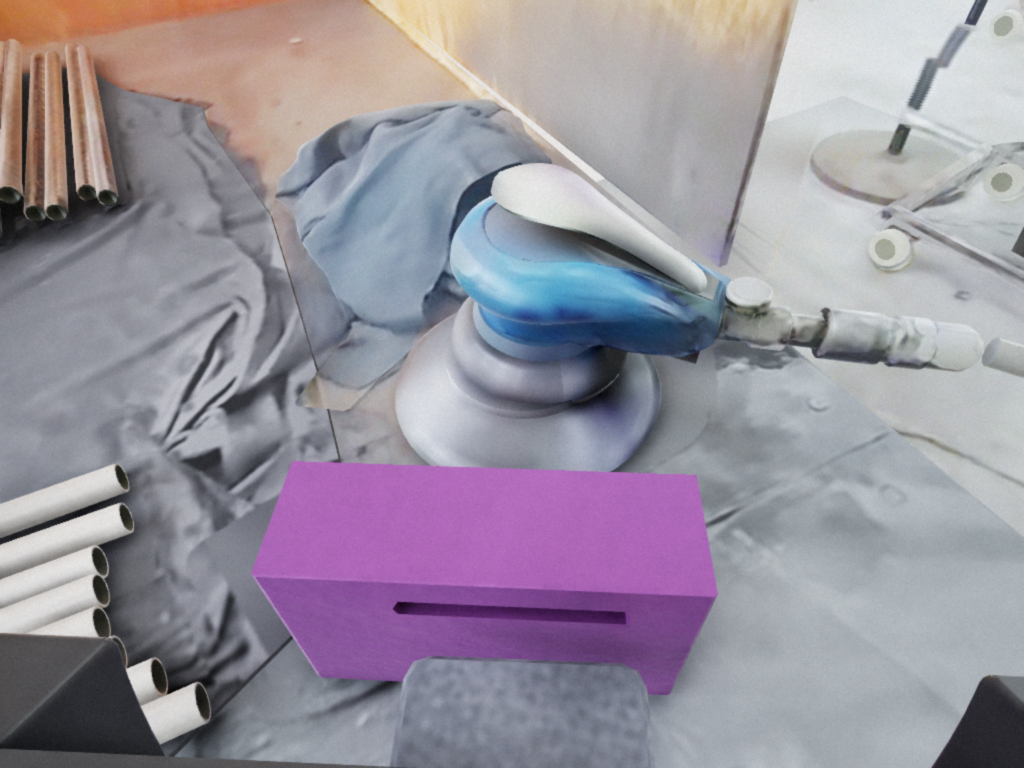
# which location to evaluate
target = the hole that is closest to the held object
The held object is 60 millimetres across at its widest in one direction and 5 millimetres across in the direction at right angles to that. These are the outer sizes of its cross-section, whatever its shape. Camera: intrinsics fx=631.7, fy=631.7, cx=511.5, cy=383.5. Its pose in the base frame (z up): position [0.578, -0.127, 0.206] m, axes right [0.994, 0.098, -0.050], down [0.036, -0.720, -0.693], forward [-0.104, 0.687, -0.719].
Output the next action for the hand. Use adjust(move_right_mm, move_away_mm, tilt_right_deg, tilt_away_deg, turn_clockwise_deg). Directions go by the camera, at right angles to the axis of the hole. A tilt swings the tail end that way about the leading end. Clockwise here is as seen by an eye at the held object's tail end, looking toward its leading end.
adjust(-4.2, -3.5, -1, 2, 0)
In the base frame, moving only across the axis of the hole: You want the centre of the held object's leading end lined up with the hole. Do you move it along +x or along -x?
-x
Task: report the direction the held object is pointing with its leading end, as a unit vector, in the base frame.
[-0.06, 1.00, -0.03]
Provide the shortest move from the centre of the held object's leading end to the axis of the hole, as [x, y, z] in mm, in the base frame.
[-4.0, -0.2, 3.8]
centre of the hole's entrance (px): x=510, y=613
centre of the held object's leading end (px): x=525, y=659
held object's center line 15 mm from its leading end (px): x=523, y=723
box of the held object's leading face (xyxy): [417, 652, 634, 666]
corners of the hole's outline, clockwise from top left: x=389, y=601, x=632, y=612, x=628, y=624, x=394, y=613
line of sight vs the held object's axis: 68°
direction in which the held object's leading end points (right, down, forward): [0.04, -0.70, 0.71]
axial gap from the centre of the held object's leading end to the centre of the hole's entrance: 10.2 mm
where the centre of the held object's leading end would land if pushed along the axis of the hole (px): x=526, y=619
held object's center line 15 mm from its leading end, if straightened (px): x=522, y=724
